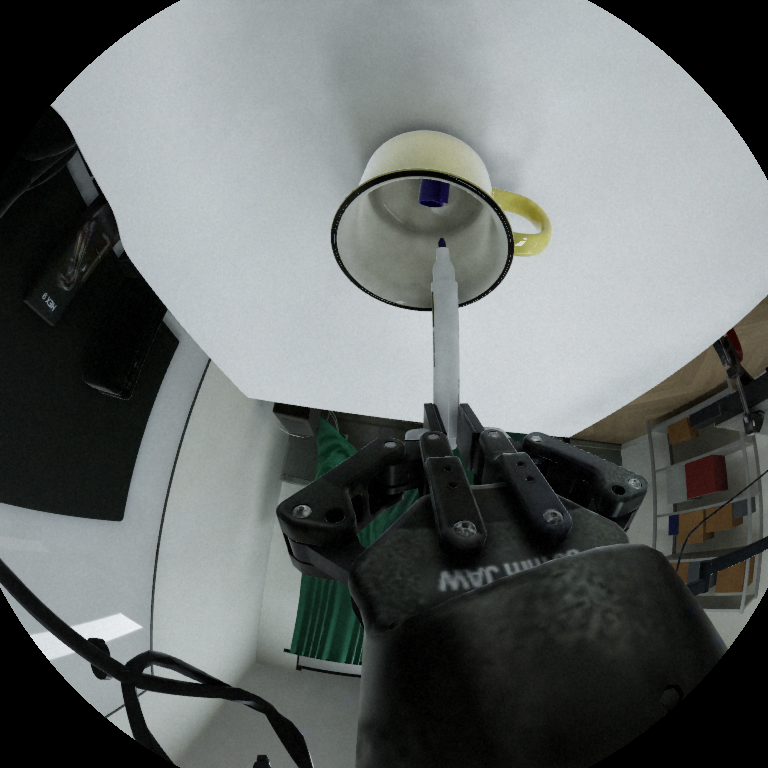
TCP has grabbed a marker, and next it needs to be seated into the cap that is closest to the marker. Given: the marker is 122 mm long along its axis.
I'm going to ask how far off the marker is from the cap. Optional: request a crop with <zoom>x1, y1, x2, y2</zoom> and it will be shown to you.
<zoom>390, 180, 500, 290</zoom>
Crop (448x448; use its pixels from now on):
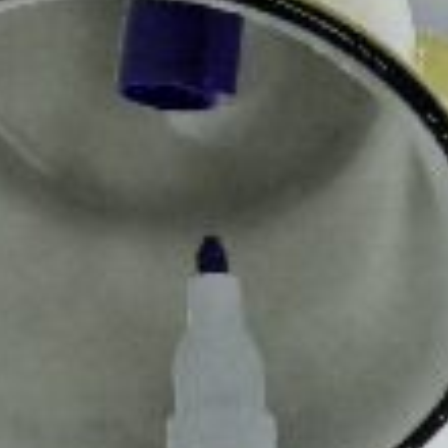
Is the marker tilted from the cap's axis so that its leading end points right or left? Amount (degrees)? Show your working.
Leading end at (210, 235)
30 mm back along its center line: (221, 430)
If it were straight, that would be at (181, 434)
The difference has a component of 36.6 px right
At about 7.06 px/mm, that's 36.6 / 7.06 = 5.2 mm
Its back end leans asin(5.2 / 30) = 10° that way, so its leading end points left
Final answer: 10° left
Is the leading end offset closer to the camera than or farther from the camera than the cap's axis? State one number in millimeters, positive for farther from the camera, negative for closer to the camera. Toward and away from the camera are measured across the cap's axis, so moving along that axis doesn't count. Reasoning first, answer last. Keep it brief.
Leading end at (210, 235), cap at (166, 97)
Gap along the axis ≈ 21.9 mm
Pushed straight in, it lands at (228, 96)
Its miss has a component of 10.1 px closer to the camera
Scale that way ≈ 1.9 px/mm
Offset = 10.1 / 1.9 = 5.3 mm
Final answer: -5.3
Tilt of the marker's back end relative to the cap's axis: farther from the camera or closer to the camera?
closer
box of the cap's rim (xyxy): [121, 83, 209, 111]
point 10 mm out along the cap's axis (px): (157, 158)
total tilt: 17°
